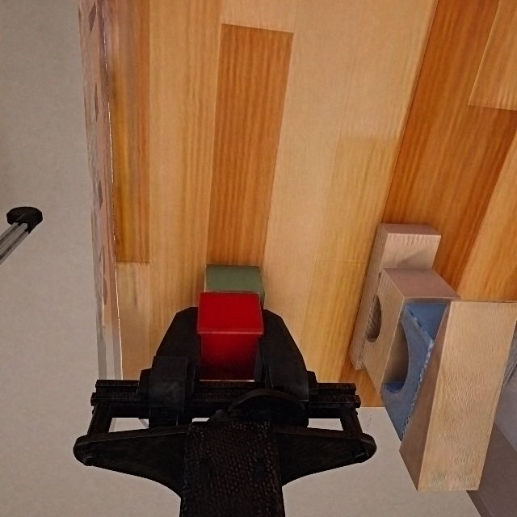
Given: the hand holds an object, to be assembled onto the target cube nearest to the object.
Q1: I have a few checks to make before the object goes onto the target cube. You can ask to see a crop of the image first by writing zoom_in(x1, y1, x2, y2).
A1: zoom_in(150, 230, 300, 380)
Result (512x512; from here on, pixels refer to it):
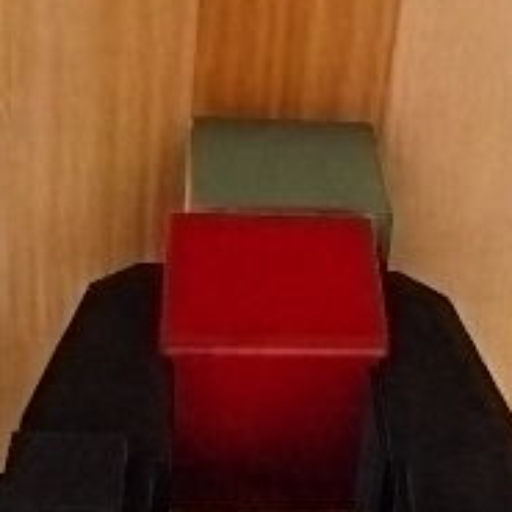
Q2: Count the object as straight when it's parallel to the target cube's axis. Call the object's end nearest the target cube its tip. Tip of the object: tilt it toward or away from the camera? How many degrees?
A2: Away, 3°
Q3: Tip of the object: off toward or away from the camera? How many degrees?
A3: Toward, 3°
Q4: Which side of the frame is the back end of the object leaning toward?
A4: Left
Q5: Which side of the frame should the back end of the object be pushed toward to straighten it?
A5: Right
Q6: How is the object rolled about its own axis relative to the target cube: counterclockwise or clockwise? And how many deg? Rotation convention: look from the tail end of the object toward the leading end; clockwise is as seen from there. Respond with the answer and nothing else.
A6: 1° counterclockwise
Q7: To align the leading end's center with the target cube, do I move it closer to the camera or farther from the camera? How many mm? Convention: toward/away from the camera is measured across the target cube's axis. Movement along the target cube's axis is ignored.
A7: 2.4 mm farther
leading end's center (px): x=265, y=294
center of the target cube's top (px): x=285, y=299
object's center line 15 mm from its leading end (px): x=267, y=363
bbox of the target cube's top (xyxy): [179, 206, 396, 383]
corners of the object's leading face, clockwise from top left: x=168, y=206, x=371, y=211, x=354, y=375, x=164, y=373
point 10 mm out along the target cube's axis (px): x=289, y=340
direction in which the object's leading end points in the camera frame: [-0.08, -0.51, 0.86]
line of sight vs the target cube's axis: 35°
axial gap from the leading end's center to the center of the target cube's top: 1.9 mm
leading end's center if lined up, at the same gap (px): x=286, y=306
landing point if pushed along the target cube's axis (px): x=265, y=287
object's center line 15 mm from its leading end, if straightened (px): x=270, y=358
